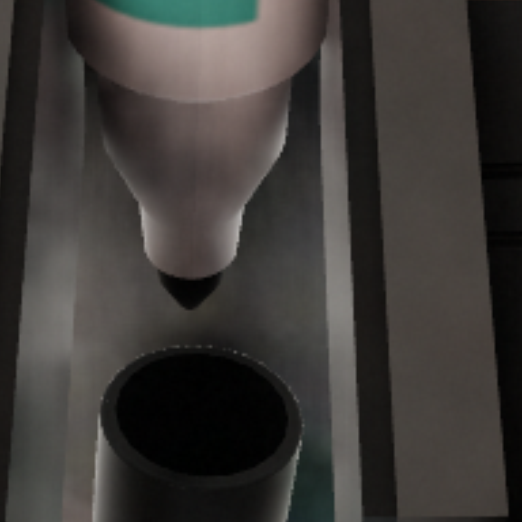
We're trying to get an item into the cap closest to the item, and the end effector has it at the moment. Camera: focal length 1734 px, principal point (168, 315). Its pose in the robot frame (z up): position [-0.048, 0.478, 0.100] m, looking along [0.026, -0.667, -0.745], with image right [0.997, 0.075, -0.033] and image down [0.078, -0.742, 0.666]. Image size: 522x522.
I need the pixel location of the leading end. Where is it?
(189, 301)
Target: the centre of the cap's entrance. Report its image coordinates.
(201, 412)
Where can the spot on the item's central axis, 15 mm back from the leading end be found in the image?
(192, 150)
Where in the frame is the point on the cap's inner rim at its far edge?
(208, 354)
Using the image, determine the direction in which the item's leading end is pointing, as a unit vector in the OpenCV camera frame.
[-0.01, 0.65, 0.76]
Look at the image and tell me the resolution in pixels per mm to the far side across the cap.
9.5
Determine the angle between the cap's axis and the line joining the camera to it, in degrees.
45.1
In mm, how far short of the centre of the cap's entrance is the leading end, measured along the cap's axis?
9 mm
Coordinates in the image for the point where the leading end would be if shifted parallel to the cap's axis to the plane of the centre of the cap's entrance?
(179, 387)
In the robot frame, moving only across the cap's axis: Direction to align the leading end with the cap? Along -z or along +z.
+z
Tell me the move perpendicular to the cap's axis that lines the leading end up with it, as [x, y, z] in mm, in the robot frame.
[1.7, 0.0, 2.5]
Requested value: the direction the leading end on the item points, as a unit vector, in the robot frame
[0.07, -0.99, -0.13]
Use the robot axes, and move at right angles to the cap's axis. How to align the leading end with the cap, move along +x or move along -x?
+x
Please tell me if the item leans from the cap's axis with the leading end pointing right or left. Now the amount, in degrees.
3.3° right
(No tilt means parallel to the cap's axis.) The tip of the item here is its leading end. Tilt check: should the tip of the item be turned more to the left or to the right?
left
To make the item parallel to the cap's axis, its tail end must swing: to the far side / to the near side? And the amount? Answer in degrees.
7.6° to the far side
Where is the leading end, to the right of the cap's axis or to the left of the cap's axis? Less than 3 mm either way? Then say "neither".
neither
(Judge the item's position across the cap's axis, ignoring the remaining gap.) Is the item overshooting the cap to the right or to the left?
left
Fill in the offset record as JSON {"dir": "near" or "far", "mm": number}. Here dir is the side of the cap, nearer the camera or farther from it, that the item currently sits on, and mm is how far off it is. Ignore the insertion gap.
{"dir": "far", "mm": 2}
